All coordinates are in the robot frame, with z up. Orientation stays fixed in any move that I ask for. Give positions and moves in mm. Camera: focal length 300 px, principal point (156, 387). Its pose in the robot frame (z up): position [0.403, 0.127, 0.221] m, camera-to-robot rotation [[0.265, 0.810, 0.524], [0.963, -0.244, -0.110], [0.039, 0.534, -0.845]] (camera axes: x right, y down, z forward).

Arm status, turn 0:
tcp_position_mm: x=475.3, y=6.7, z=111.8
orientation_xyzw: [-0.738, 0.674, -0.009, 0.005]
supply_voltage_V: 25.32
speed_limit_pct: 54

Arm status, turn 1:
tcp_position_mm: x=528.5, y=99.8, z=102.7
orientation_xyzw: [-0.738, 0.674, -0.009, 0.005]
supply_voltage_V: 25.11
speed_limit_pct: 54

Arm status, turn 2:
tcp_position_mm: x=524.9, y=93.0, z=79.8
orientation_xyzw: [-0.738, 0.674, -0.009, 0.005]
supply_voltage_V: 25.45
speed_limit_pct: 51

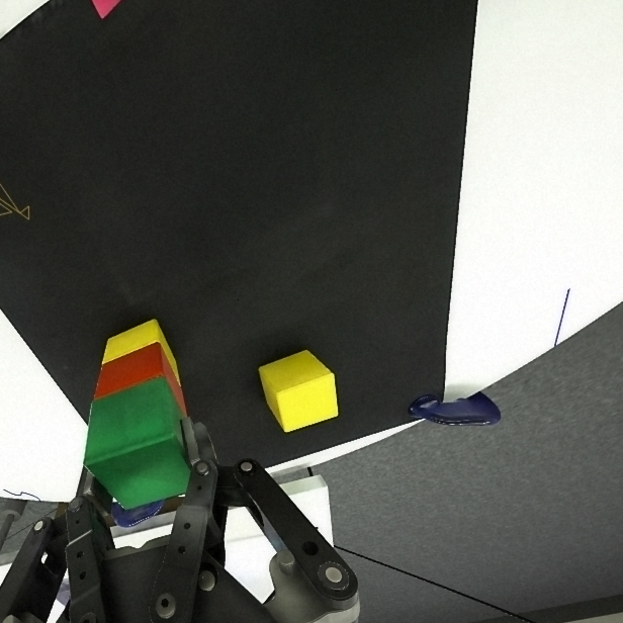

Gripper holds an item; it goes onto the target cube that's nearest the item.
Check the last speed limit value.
51%
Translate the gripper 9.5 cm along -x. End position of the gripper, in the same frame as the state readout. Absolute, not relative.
x=429.9, y=93.0, z=79.8
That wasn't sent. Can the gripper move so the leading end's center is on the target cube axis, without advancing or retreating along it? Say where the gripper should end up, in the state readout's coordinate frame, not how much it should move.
x=527.7, y=92.3, z=79.8
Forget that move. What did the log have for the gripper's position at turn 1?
x=528.5, y=99.8, z=102.7
